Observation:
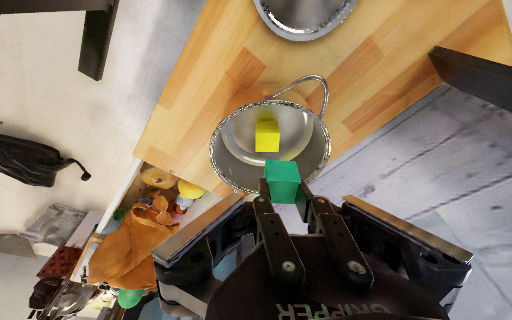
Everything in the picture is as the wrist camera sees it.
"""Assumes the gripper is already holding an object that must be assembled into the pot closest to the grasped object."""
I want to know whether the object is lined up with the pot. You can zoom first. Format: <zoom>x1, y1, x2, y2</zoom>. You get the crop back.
<zoom>120, 10, 370, 260</zoom>
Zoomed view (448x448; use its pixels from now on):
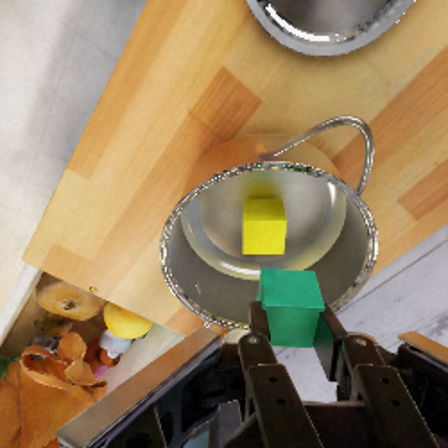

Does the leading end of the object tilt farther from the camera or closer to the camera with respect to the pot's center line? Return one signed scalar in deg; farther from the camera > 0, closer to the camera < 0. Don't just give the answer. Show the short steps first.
If it were straight, the object would be seen about 45° from end-on
It's seen about 41° from end-on
Its tail end leans 45 - 41 = 4° closer to the camera, so its leading end points farther from the camera
Answer: +4

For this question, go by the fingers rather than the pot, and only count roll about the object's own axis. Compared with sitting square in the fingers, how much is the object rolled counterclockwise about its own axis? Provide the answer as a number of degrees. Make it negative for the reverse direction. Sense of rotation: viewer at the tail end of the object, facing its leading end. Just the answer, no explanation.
-2

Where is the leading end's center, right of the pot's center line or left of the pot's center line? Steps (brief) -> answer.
Leading end at x=283, y=289, pot at x=267, y=265
Gap along the axis ≈ 21.5 mm
Pushed straight in, it lands at x=280, y=265
Its miss has a component of 12.7 px right
Scale that way ≈ 1.65 px/mm
Offset = 12.7 / 1.65 = 7.7 mm
Answer: right
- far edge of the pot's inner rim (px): x=276, y=328
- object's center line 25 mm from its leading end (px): x=288, y=322
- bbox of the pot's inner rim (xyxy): [166, 170, 369, 329]
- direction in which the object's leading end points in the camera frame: [0.00, -0.60, 0.80]
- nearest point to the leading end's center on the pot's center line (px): x=270, y=289
